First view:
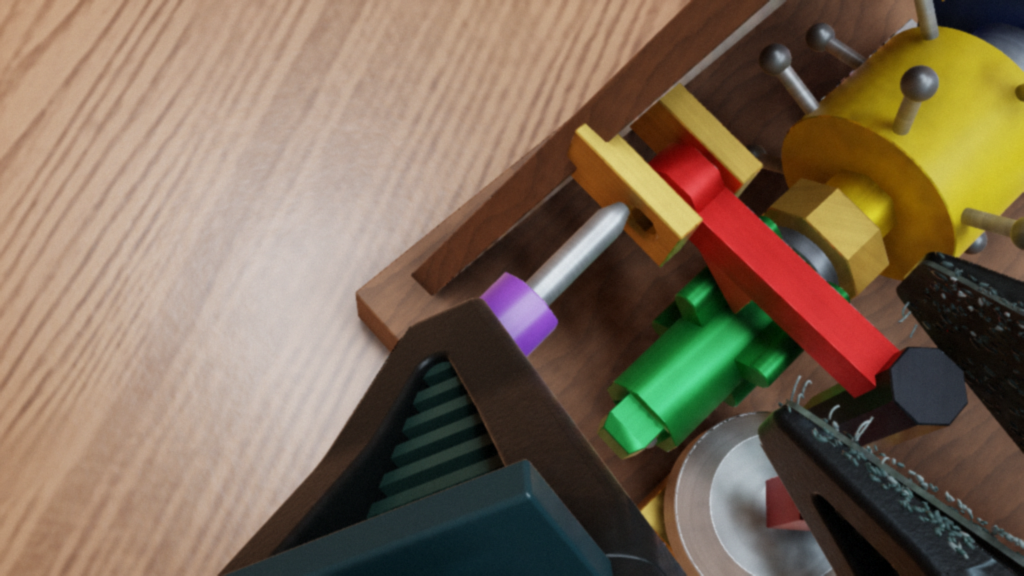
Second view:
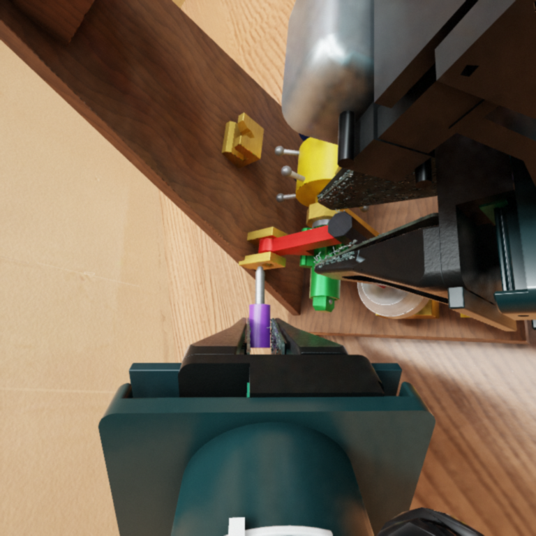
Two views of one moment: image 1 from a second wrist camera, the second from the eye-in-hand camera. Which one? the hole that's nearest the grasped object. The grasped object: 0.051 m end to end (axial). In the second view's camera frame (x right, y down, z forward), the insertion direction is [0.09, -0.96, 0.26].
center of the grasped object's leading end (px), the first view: (624, 206)
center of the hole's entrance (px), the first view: (640, 223)
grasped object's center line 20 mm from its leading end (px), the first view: (550, 280)
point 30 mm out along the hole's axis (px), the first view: (525, 326)
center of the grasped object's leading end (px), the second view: (260, 266)
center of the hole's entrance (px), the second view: (268, 265)
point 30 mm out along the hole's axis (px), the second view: (264, 311)
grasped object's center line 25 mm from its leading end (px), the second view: (259, 305)
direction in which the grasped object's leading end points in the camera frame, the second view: [0.00, -0.97, 0.24]
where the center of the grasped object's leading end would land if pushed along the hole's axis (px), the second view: (260, 264)
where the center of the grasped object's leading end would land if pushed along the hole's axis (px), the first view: (629, 202)
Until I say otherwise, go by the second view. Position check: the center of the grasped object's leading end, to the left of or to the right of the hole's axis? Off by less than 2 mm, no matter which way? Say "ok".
left
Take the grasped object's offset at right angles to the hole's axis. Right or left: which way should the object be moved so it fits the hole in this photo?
right
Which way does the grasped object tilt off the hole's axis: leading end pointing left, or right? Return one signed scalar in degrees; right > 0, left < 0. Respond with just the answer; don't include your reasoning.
-4.9
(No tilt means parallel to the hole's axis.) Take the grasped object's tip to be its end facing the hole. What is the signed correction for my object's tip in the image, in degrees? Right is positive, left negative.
4.9°
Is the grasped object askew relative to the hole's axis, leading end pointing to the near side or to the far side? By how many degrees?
near side, 0.8 degrees
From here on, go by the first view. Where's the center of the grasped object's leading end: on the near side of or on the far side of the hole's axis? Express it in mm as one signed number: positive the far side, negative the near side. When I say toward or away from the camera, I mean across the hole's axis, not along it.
-2.8
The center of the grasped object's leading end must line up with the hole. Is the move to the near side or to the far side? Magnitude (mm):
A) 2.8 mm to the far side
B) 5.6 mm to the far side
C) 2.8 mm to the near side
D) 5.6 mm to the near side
A
